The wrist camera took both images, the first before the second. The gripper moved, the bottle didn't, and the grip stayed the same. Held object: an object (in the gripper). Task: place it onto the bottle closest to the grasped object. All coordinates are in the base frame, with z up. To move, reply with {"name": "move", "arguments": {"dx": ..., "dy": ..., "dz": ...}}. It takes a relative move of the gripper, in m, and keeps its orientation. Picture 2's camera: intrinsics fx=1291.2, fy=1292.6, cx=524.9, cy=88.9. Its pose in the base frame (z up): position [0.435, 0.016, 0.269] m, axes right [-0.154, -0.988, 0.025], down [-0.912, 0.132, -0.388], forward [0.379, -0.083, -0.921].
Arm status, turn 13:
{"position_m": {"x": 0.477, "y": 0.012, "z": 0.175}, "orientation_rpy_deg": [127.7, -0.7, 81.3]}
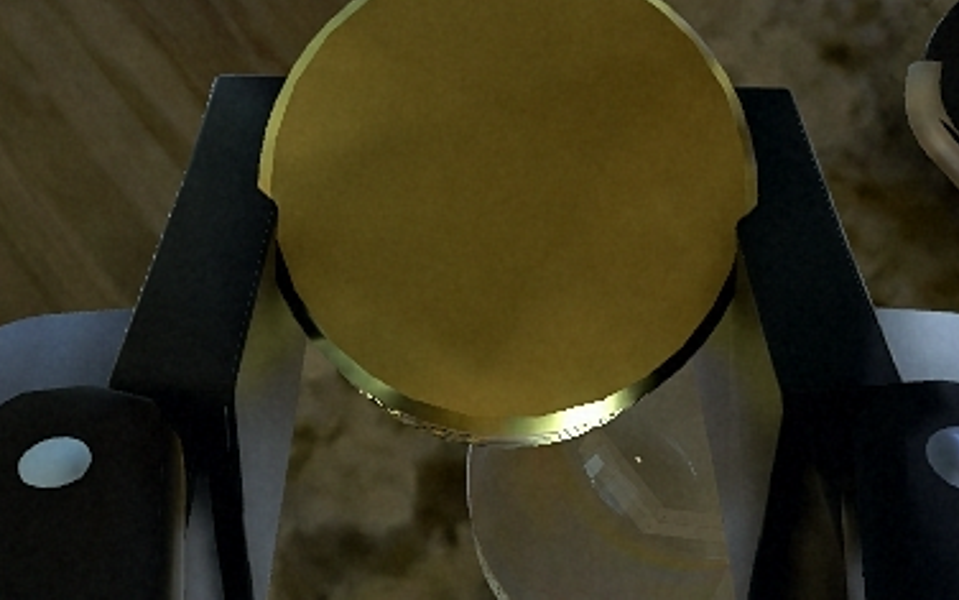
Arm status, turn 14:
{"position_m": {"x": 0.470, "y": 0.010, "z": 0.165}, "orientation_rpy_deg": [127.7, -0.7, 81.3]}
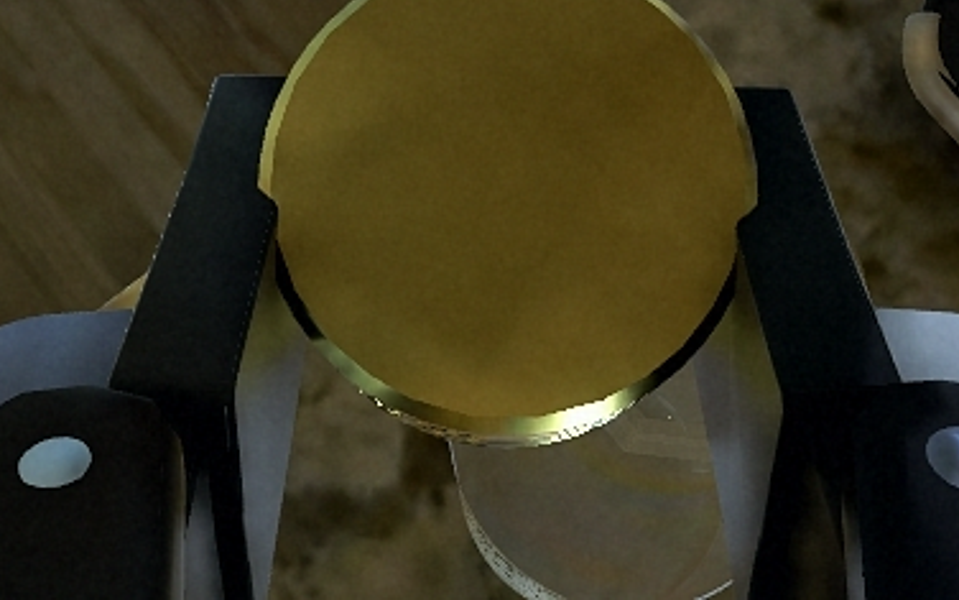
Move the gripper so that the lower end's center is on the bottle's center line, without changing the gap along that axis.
{"name": "move", "arguments": {"dx": -0.003, "dy": -0.020, "dz": 0.000}}
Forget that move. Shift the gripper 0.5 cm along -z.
{"name": "move", "arguments": {"dx": 0.000, "dy": 0.000, "dz": -0.005}}
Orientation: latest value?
[127.7, -0.7, 81.3]
